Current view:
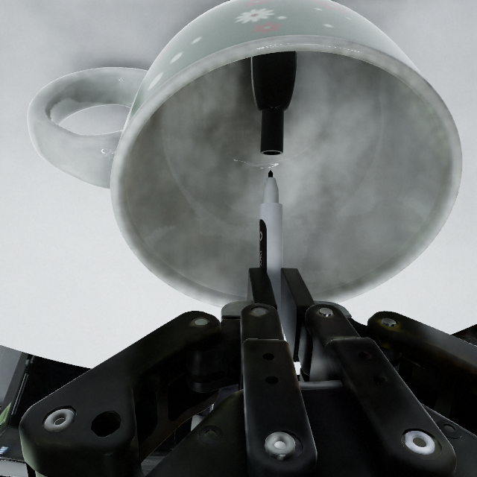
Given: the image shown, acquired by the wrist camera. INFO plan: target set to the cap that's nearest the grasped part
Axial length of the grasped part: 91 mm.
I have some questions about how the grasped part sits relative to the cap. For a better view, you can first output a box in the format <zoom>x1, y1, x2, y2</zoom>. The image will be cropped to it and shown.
<zoom>220, 140, 330, 250</zoom>
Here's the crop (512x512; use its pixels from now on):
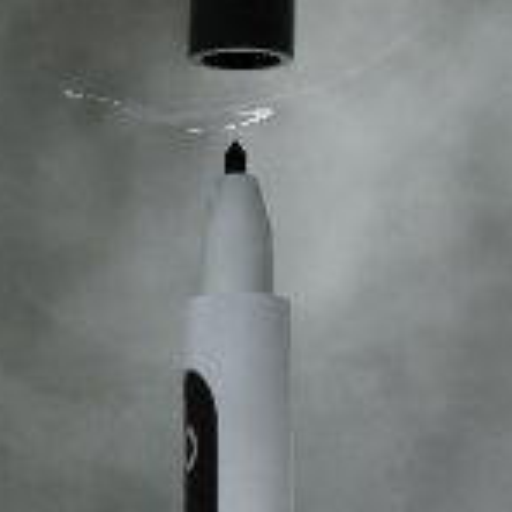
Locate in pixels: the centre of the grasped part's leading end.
[235, 138]
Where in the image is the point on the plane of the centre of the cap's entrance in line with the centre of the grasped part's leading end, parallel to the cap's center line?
[237, 64]
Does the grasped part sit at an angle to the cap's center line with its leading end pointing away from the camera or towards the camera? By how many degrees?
7° away
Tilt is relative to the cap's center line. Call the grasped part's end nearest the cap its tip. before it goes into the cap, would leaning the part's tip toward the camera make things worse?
no
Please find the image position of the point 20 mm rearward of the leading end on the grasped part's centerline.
[237, 346]
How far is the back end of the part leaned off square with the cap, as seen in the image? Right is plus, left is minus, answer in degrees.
2°
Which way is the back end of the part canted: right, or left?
It's canted right.
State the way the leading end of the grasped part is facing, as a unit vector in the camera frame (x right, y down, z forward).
[0.00, -0.99, 0.14]
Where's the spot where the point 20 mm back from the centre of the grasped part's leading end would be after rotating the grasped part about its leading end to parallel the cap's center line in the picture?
[231, 350]
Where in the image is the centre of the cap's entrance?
[240, 60]
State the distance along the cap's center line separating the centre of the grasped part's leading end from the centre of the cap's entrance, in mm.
7.0
